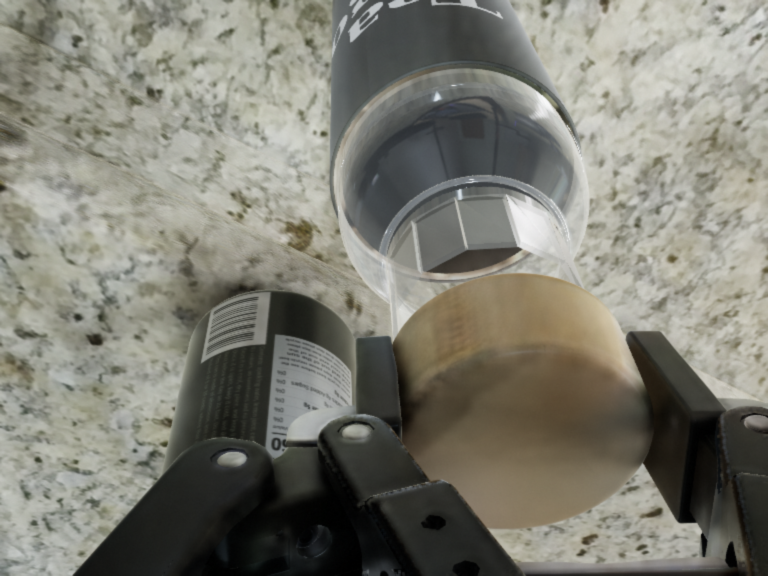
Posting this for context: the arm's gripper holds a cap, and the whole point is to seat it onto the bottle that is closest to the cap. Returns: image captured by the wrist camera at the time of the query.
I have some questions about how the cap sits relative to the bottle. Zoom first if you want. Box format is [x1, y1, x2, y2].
[320, 80, 760, 520]
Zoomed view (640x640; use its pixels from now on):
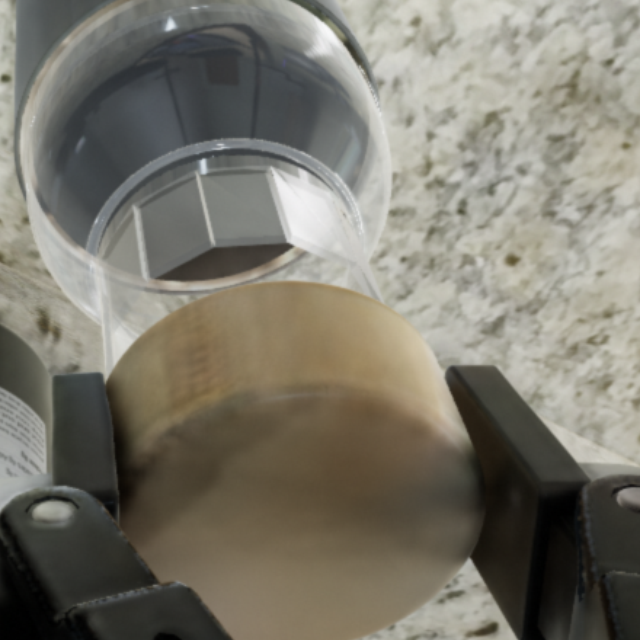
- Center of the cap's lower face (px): x=268, y=419
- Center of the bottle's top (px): x=245, y=354
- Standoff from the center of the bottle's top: 12.7 mm
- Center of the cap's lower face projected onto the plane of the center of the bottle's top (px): x=254, y=362
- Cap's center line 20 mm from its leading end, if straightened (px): x=294, y=524

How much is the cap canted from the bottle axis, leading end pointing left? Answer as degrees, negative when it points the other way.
-1

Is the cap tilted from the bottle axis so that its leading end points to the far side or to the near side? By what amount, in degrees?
Far side, 1 degree

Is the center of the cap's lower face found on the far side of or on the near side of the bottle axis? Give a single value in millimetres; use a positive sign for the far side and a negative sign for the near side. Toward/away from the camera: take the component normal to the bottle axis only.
2.1
